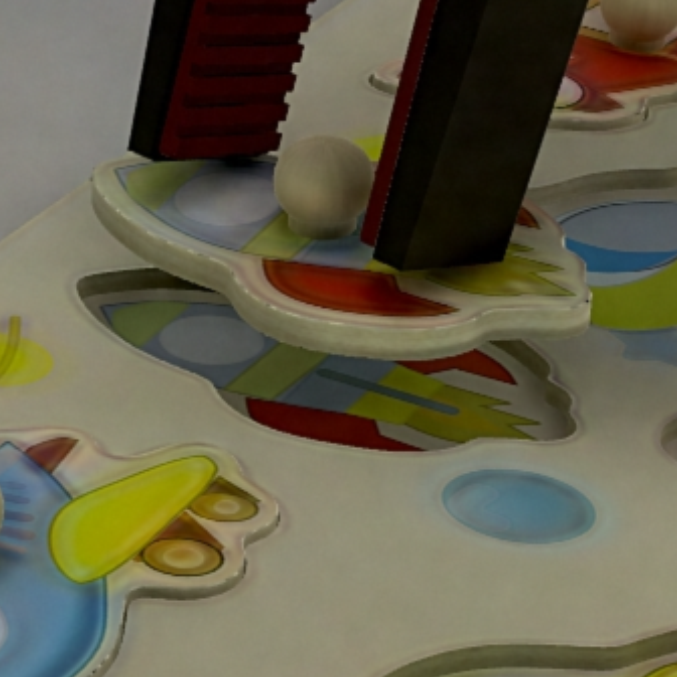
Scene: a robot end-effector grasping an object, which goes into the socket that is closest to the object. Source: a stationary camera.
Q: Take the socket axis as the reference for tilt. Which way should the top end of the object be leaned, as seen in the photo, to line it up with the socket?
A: Right
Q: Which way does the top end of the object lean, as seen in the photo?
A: Left
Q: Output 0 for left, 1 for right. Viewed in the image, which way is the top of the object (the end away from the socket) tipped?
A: 0
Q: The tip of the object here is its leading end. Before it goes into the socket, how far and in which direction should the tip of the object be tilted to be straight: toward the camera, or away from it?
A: 4° toward the camera
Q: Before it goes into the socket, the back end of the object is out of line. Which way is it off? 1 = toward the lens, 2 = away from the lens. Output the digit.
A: 1
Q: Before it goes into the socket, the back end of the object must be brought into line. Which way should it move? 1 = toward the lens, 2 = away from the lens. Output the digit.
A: 2
